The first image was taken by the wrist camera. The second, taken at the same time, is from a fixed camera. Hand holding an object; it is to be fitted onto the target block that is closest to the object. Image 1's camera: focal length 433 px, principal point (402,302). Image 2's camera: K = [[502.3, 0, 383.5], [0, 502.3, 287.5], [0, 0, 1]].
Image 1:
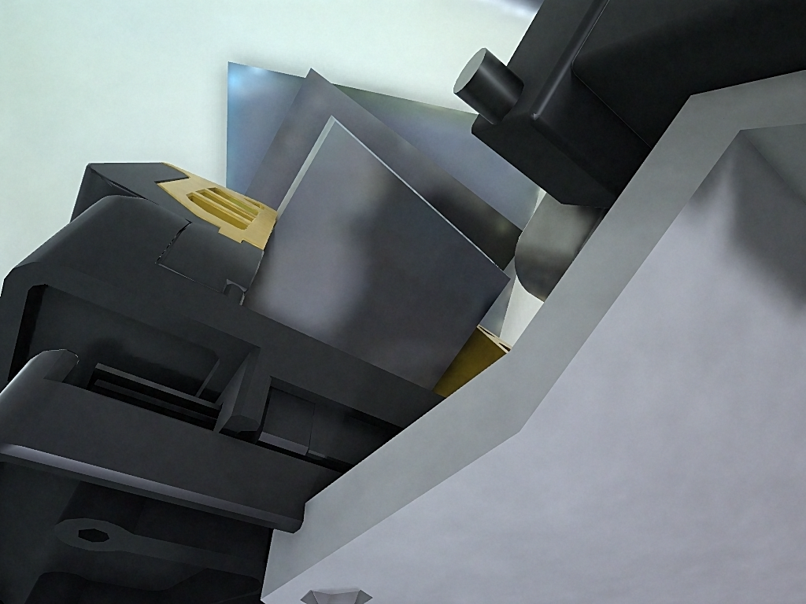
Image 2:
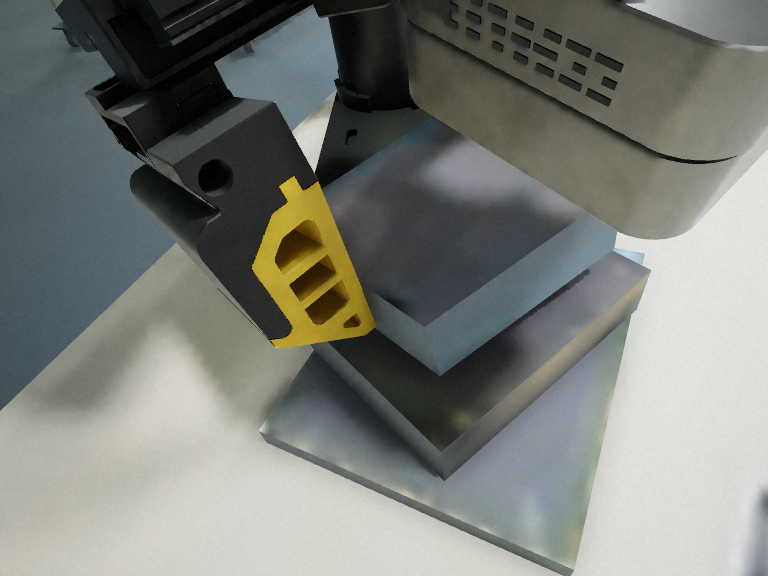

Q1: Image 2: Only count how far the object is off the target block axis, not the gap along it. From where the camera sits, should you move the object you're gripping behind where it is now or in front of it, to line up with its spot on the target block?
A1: In front

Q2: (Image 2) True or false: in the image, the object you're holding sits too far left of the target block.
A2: True

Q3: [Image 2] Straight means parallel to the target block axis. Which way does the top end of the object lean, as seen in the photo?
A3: Left

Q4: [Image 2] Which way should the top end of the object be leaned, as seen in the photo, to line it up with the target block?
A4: Right

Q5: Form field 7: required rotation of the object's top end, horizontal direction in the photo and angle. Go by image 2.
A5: Right, 6°

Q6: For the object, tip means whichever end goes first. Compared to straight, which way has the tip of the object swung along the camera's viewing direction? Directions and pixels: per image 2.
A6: Away from the camera

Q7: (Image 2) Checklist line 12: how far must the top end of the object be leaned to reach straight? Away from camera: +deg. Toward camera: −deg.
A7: 3°
